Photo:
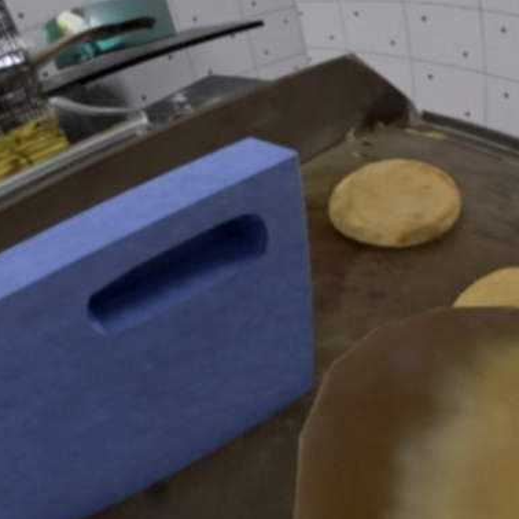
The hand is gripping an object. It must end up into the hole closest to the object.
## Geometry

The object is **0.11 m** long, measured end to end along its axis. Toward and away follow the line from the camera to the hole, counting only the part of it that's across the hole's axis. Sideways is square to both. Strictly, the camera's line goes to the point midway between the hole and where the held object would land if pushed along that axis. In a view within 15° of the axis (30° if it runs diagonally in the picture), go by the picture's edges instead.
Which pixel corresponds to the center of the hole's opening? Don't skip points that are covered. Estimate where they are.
(184,271)

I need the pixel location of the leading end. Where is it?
(351,356)

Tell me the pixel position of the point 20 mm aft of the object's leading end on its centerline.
(482,451)

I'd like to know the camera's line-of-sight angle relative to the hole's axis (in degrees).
39 degrees

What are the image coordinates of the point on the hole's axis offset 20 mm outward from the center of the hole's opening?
(237,318)

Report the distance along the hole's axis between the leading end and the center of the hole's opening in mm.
48 mm

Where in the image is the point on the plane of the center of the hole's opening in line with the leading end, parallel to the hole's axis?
(172,222)

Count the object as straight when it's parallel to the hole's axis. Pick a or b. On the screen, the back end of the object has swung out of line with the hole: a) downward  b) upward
b

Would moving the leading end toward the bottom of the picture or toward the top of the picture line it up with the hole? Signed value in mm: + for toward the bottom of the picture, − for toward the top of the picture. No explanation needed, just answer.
7

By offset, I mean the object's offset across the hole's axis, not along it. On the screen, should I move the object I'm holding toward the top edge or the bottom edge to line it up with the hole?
bottom

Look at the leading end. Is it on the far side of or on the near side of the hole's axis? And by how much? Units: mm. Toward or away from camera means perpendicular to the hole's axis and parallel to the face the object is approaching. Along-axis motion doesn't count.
Near side, 10 mm

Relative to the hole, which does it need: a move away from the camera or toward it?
away
